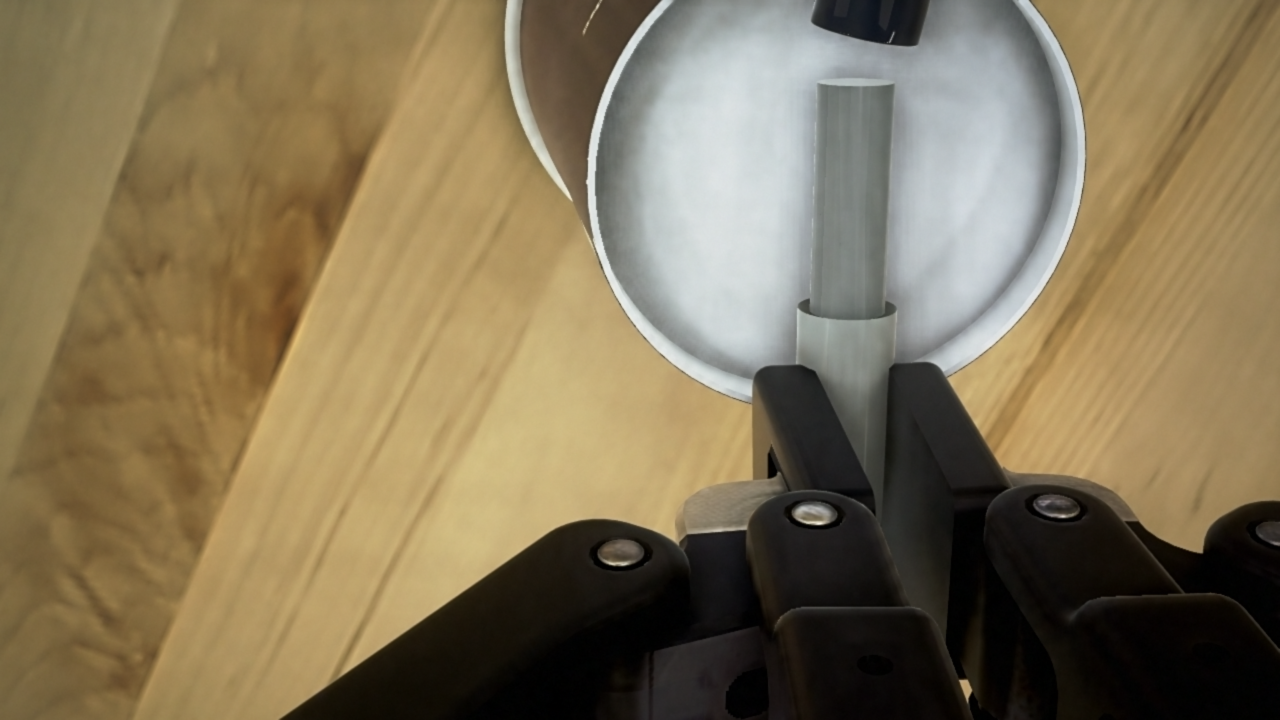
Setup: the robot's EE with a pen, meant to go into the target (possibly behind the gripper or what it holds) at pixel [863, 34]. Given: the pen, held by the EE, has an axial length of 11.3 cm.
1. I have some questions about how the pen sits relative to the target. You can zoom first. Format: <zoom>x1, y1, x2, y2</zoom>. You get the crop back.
<zoom>600, 0, 1010, 410</zoom>
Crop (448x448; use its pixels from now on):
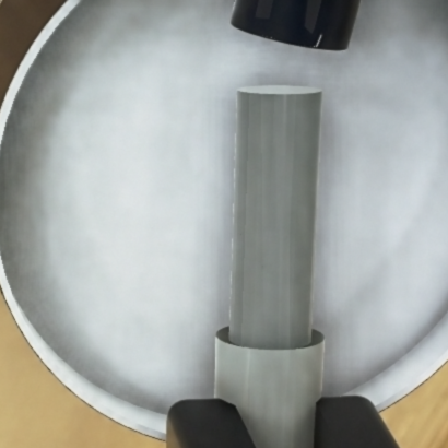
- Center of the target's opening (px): [288, 37]
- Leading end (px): [279, 89]
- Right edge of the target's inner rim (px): [338, 48]
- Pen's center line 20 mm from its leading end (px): [272, 276]
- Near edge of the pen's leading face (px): [278, 94]
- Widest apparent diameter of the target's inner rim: 102 px
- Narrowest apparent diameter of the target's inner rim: 11 px
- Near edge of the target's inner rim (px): [286, 42]
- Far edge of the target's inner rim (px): [289, 32]
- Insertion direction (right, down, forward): [0.19, -0.92, -0.35]
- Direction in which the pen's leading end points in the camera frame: [-0.01, -0.96, -0.29]
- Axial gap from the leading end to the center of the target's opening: 6 mm
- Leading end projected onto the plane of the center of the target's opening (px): [292, 36]

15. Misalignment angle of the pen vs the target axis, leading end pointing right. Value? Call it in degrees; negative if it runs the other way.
-12

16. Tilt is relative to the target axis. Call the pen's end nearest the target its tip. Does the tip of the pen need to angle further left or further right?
Further right

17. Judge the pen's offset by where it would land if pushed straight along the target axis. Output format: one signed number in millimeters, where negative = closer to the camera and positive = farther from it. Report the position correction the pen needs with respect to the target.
-2

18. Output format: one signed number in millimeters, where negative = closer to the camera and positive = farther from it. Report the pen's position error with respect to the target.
2

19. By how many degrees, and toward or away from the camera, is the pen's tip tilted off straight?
2 degrees, away from the camera.

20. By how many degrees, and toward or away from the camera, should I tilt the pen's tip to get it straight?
2 degrees, toward the camera.
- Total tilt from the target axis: 12 degrees
